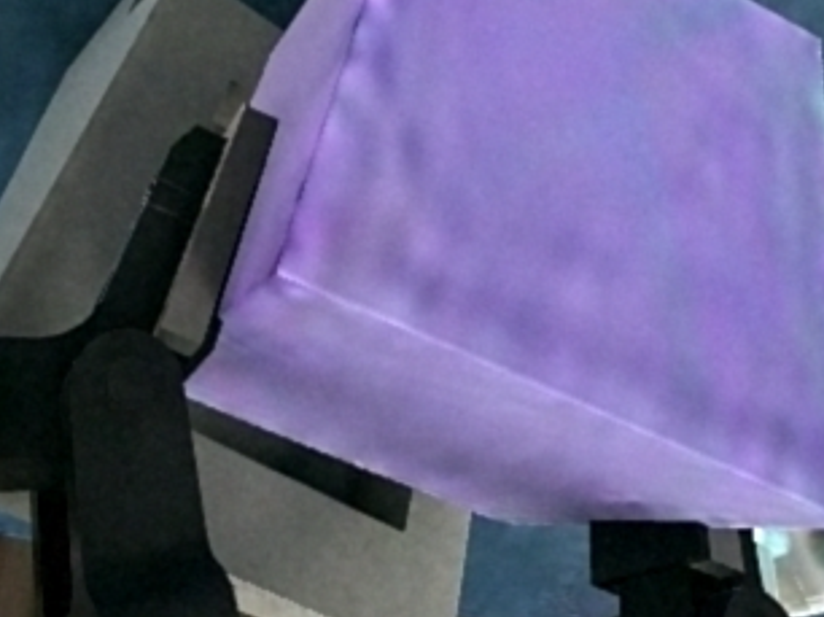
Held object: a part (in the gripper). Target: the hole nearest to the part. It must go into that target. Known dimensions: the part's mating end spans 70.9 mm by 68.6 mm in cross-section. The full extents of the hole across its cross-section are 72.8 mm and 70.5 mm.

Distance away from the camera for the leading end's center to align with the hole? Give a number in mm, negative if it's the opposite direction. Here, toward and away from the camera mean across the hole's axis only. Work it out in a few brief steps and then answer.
Leading end at [376, 268], hole at [312, 292]
Gap along the axis ≈ 23.7 mm
Pushed straight in, it lands at [309, 291]
Its miss has a component of 2.7 px towards the camera
Scale that way ≈ 3.78 px/mm
Offset = 2.7 / 3.78 = 0.7 mm
Final answer: 0.7
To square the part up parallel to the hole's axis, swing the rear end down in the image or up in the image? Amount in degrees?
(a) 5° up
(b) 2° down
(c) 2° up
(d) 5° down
d
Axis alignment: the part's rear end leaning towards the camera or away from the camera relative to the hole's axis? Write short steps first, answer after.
If it were straight, the part would be seen about 41° from end-on
It's seen about 28° from end-on
Its rear end leans 41 - 28 = 13° towards the camera, so its leading end points away from the camera
Final answer: towards
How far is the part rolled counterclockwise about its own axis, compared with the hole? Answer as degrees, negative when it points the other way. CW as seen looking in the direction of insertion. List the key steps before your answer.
Across its leading end, its midline runs from [211, 195] to [531, 337]
Matched to the hole, that would run from [213, 191] to [530, 341]
So it's rolled about 1° counterclockwise
Final answer: 1
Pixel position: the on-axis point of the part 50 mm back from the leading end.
[516, 186]
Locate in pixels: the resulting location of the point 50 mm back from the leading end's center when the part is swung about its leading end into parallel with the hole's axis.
[578, 198]
